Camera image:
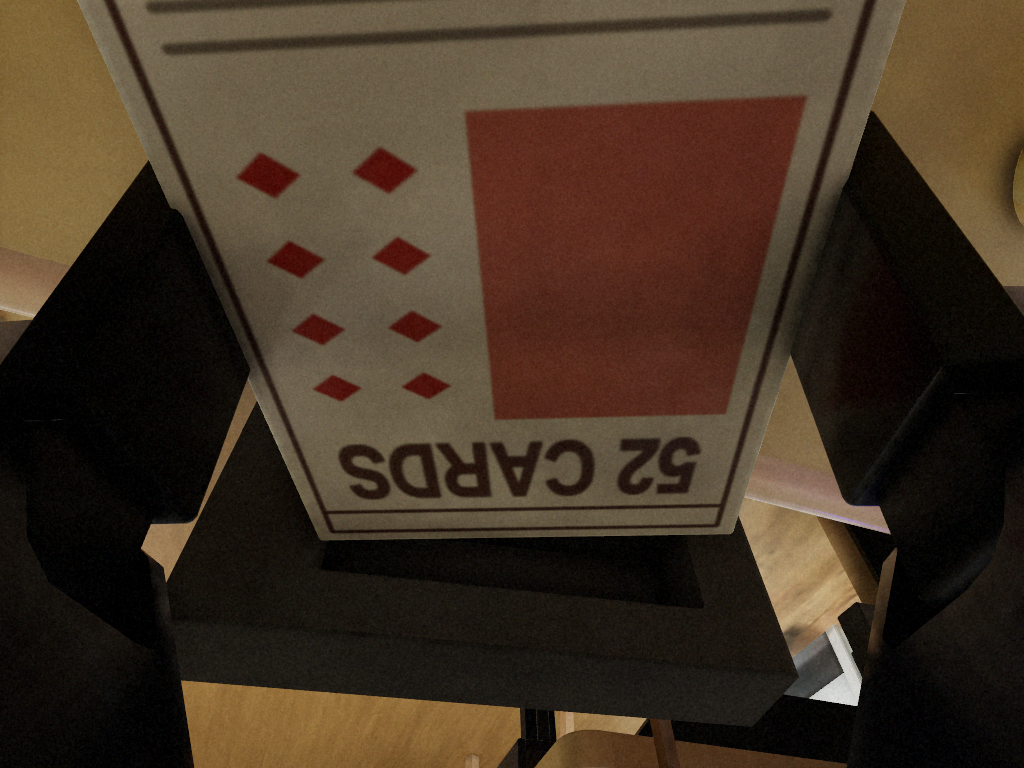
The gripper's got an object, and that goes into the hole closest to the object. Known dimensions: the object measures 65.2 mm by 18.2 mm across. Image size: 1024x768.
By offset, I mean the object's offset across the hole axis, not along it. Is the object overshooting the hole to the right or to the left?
left
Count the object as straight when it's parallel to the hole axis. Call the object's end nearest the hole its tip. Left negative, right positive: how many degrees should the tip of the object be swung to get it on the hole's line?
-12°
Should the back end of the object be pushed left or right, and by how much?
Right, 12°
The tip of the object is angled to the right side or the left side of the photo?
It is angled to the right side.
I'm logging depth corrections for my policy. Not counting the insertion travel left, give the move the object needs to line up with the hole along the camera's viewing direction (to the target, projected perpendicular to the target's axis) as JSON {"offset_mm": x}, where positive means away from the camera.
{"offset_mm": -2}
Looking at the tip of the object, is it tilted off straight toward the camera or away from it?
Away
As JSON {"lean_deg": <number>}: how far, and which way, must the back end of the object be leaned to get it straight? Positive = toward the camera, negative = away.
{"lean_deg": -7}
